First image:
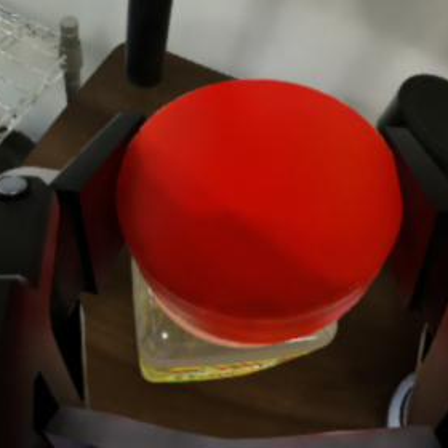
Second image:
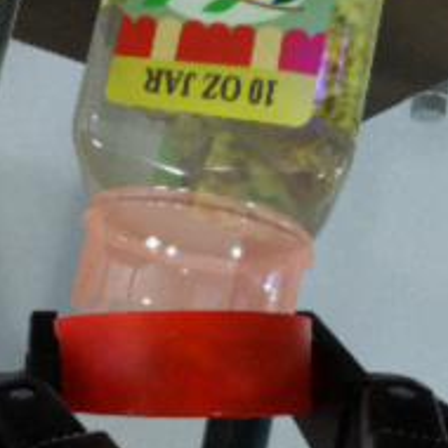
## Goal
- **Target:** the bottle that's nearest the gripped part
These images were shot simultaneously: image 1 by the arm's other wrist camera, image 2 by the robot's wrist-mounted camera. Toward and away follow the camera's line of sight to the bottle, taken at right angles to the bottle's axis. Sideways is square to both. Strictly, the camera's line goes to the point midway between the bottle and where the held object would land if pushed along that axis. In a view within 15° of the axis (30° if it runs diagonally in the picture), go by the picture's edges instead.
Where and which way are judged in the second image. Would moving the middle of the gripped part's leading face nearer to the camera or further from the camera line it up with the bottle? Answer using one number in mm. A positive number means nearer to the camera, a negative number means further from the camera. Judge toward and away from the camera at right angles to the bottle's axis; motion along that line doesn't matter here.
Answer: -1
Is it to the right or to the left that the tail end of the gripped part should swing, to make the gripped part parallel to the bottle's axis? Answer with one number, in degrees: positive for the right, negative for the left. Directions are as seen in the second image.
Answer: -12.2
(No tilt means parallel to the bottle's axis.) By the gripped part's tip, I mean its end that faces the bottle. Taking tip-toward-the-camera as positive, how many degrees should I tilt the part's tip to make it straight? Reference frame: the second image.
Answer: -4.0 degrees
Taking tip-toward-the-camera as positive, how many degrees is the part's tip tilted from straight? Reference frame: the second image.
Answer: 4.0 degrees
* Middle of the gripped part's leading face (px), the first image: [258, 224]
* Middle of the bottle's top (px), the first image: [242, 248]
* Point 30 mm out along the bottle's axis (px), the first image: [274, 194]
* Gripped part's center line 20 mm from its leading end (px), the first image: [261, 173]
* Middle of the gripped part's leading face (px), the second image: [178, 320]
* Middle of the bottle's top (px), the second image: [193, 246]
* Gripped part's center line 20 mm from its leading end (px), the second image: [179, 412]
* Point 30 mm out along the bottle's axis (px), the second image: [166, 376]
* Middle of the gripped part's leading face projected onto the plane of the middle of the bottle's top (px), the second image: [194, 245]
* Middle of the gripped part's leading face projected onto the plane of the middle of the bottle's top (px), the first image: [241, 251]
